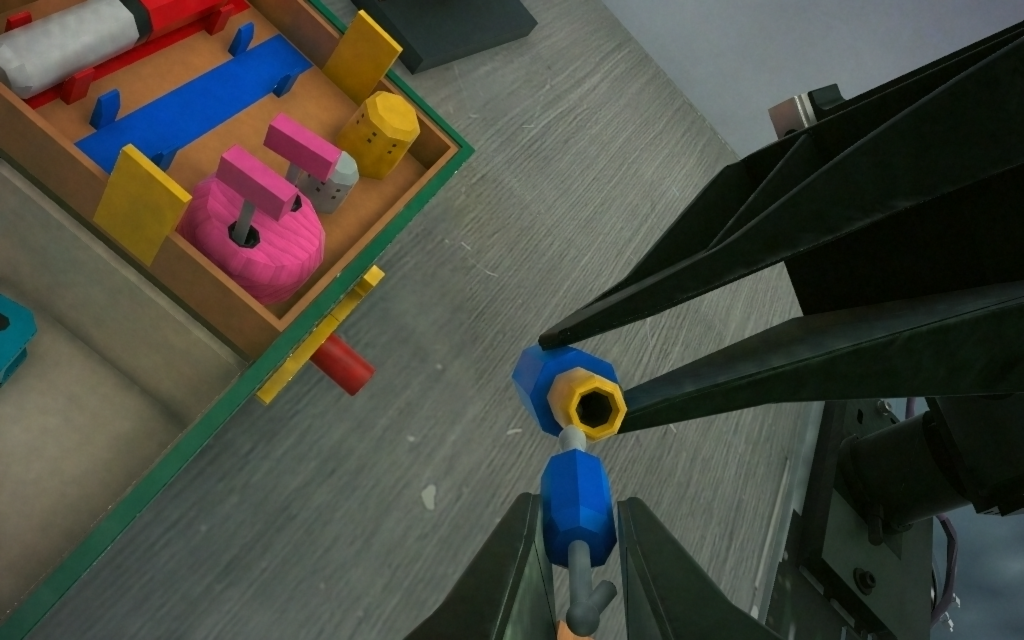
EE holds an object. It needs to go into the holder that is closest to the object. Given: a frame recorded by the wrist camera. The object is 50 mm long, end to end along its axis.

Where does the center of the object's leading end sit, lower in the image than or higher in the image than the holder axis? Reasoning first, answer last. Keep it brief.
Leading end at (571, 428), holder at (595, 410)
Gap along the axis ≈ 1.3 mm
Pushed straight in, it lands at (570, 427)
Its miss has a component of 16.6 px toward the bottom of the picture
Scale that way ≈ 5.91 px/mm
Offset = 16.6 / 5.91 = 2.8 mm
Answer: lower
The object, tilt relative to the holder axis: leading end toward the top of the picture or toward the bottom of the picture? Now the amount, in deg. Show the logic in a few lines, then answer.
Leading end at (571, 428)
30 mm back along its center line: (577, 526)
If it were straight, that would be at (605, 474)
The difference has a component of 54.1 px toward the bottom of the picture
At about 7.72 px/mm, that's 54.1 / 7.72 = 7.0 mm
Its rear end leans asin(7.0 / 30) = 13° that way, so its leading end points toward the top of the picture
Answer: up, 13°
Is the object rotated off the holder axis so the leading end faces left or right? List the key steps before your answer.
Leading end at (571, 428)
30 mm back along its center line: (577, 526)
If it were straight, that would be at (605, 474)
The difference has a component of 26.6 px left
At about 7.76 px/mm, that's 26.6 / 7.76 = 3.4 mm
Its rear end leans asin(3.4 / 30) = 7° that way, so its leading end points right
Answer: right
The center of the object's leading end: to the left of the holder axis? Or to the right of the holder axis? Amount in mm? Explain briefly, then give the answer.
Leading end at (571, 428), holder at (595, 410)
Gap along the axis ≈ 1.3 mm
Pushed straight in, it lands at (570, 427)
Its miss has a component of 25.2 px left
Scale that way ≈ 5.91 px/mm
Offset = 25.2 / 5.91 = 4.3 mm
Answer: left, 4.3 mm
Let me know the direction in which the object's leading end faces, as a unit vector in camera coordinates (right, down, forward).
[0.05, -0.28, 0.96]
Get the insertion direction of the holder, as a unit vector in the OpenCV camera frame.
[-0.07, -0.05, 1.00]
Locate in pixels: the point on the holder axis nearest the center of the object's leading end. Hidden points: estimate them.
(597, 411)
